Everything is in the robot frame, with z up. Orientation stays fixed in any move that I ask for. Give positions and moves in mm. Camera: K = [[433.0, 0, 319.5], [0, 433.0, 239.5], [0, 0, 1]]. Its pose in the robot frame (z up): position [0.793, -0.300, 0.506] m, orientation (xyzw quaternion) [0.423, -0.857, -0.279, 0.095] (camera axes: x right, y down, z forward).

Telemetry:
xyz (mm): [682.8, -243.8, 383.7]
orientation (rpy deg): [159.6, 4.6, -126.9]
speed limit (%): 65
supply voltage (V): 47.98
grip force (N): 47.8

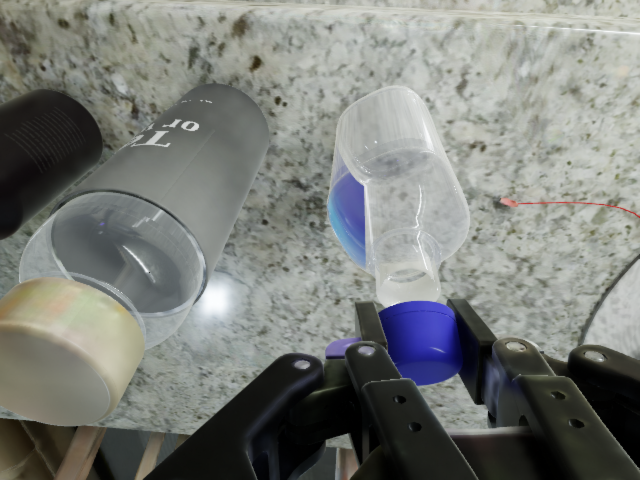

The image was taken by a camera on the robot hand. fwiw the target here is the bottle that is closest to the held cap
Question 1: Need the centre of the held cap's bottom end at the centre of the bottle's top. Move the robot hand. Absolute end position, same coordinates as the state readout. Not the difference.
[683.1, -243.9, 367.3]

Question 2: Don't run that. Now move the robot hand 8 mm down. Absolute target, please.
[682.8, -243.8, 375.7]
